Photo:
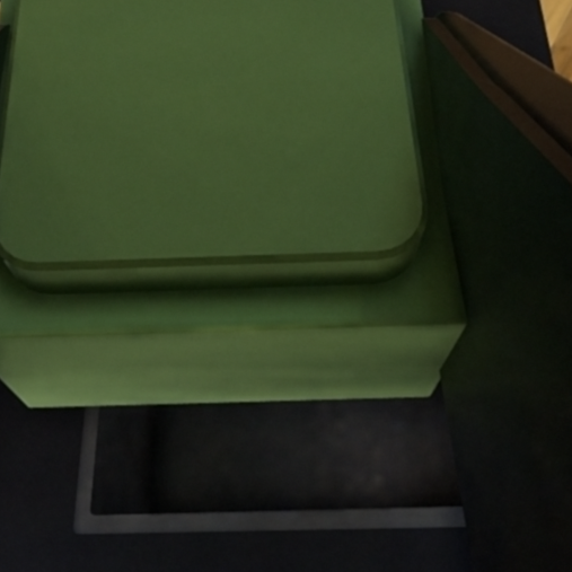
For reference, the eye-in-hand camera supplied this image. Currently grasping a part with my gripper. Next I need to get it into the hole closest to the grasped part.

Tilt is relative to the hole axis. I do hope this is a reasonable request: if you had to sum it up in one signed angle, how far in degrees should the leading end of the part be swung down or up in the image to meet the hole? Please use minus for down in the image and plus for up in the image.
-2.1°
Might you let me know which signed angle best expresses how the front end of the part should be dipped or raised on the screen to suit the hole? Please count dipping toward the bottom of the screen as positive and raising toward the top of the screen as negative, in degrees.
+2.1°
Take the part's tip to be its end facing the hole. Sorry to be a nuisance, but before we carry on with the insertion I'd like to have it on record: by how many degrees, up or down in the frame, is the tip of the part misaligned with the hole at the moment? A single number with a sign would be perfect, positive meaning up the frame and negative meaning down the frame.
+2.1°
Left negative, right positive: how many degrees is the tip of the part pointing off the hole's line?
-15.4°
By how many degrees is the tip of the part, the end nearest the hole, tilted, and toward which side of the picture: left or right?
15.4° to the left
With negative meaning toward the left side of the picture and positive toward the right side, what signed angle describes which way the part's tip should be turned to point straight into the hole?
+15.4°
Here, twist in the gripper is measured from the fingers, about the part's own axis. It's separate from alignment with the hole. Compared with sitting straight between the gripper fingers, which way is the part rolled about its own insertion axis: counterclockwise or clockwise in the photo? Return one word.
counterclockwise
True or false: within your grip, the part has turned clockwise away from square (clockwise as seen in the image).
False
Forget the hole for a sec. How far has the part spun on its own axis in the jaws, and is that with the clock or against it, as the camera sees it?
1.9 degrees against the clock
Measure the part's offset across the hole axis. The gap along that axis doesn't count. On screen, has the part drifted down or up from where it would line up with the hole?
Up
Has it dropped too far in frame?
No
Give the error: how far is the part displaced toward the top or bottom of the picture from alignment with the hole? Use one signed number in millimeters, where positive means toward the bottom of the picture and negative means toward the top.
-3.7 mm
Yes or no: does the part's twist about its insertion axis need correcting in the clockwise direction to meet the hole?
Yes
